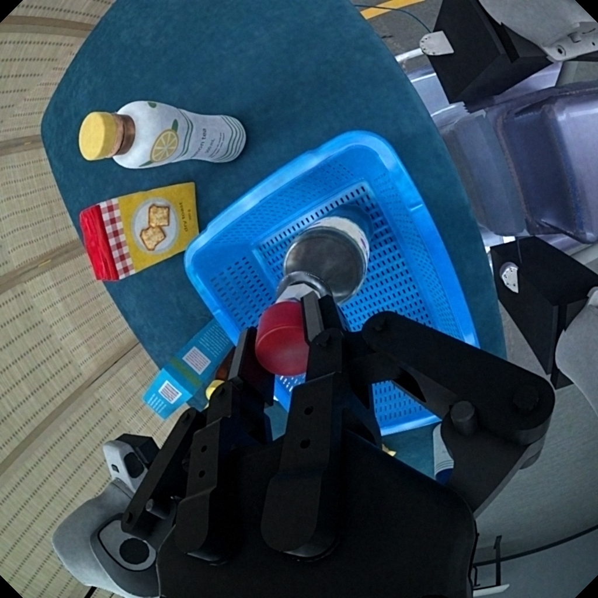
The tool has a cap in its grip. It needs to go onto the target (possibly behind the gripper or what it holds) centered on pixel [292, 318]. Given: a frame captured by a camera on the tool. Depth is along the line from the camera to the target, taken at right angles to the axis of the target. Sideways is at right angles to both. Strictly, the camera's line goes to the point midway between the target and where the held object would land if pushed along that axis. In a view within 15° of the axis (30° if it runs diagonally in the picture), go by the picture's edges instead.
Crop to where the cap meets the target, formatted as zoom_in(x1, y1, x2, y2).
zoom_in(240, 270, 350, 380)
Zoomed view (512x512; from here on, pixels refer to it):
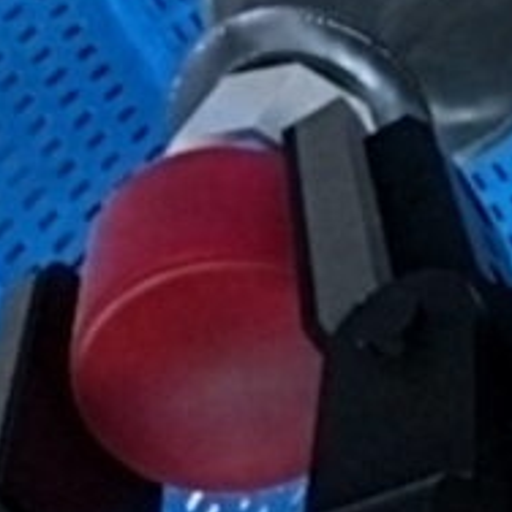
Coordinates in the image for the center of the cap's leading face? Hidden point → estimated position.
(224, 268)
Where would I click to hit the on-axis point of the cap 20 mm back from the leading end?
(226, 382)
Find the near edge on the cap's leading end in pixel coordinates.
(287, 157)
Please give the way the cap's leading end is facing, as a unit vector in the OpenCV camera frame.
[-0.04, -0.45, 0.89]
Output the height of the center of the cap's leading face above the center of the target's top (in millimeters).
5.2 mm
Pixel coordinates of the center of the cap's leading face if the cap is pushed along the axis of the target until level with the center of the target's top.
(239, 244)
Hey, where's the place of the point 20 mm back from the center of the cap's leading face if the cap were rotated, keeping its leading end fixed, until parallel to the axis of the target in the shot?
(157, 376)
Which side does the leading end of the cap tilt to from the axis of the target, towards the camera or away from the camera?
away
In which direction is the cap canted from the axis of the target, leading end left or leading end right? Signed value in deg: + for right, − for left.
-17
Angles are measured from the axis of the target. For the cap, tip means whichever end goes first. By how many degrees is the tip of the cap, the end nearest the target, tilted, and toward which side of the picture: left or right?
17° to the left
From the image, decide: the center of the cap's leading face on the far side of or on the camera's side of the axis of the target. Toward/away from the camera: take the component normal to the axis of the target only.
far side
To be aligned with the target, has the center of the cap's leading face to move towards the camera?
yes
